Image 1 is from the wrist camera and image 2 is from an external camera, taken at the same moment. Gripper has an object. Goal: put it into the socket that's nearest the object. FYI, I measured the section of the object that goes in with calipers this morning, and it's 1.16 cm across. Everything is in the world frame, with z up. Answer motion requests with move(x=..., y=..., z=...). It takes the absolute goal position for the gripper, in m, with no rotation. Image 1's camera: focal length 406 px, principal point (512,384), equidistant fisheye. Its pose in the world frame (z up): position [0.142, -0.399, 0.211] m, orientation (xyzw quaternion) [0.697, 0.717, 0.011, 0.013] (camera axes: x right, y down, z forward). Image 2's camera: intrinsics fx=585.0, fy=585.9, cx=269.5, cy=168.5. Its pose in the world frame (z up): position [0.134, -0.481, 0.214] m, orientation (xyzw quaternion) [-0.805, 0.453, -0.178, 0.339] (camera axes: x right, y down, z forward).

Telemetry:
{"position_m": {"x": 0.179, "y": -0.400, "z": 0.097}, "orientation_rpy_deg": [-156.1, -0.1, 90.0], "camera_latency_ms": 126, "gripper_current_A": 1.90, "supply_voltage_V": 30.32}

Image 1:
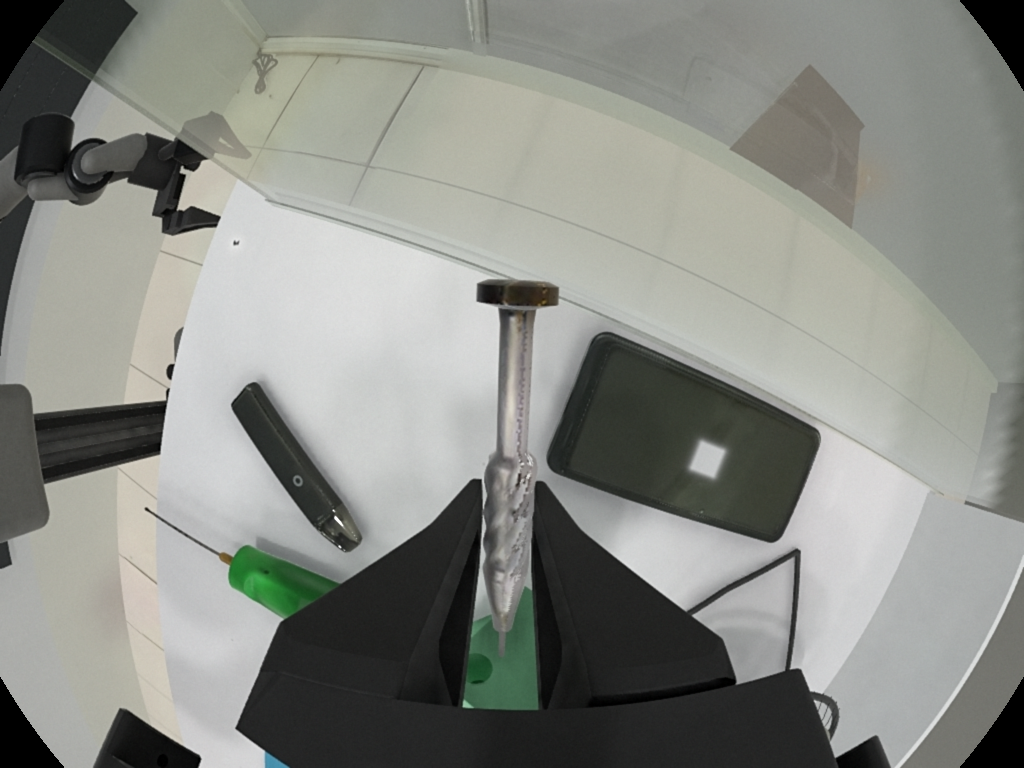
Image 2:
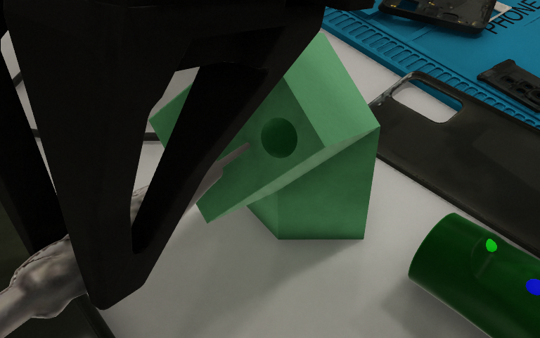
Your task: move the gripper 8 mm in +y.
move(x=0.179, y=-0.392, z=0.097)
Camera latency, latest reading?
126 ms
